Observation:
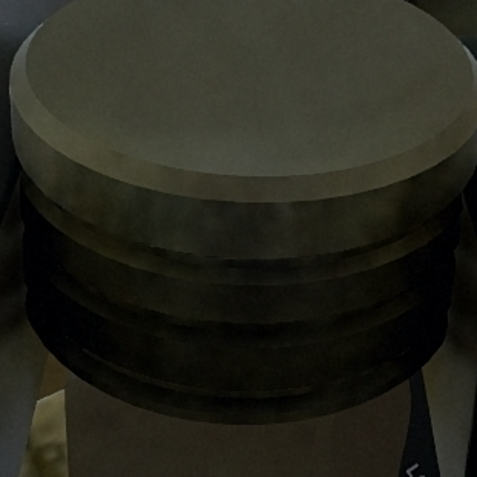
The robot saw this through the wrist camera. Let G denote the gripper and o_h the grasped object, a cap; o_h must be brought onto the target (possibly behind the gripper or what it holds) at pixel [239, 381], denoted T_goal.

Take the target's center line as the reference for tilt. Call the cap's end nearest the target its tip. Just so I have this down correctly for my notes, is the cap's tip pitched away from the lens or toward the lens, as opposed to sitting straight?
Toward
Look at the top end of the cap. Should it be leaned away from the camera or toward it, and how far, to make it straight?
Toward the camera, 9 degrees
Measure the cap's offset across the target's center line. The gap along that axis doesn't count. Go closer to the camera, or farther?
Closer.
